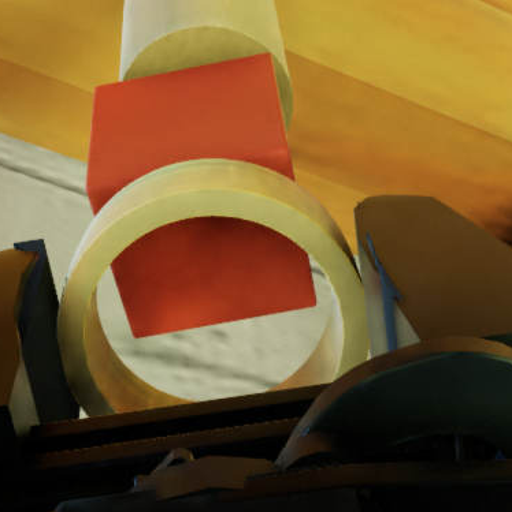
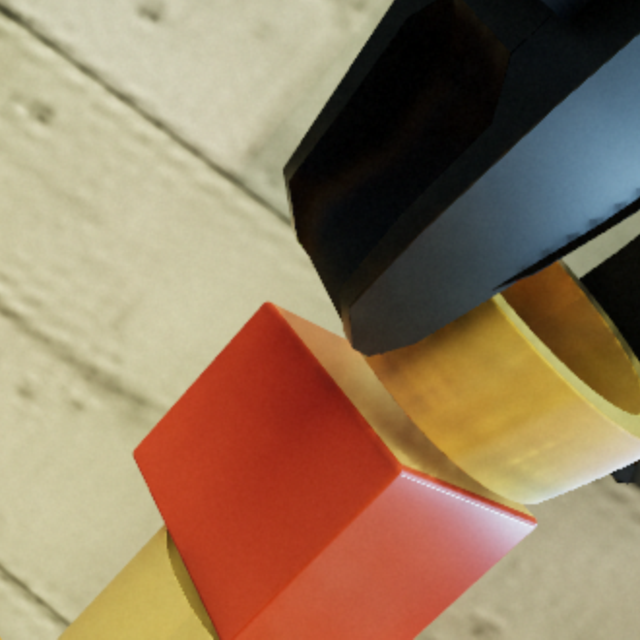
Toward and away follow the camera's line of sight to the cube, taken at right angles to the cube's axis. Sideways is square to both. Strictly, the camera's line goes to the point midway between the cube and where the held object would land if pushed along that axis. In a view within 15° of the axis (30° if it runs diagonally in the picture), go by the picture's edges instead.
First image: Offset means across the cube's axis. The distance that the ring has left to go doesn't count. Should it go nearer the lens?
Yes
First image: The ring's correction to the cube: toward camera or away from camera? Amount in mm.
Toward camera, 2.3 mm.
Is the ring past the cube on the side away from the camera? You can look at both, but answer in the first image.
Yes
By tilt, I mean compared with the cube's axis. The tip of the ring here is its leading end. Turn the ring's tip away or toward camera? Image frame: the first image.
toward
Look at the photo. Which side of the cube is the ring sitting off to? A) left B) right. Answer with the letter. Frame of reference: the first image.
B
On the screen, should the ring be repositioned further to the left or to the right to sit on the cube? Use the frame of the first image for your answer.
It should be repositioned further to the left.
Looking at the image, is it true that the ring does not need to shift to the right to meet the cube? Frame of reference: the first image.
Yes
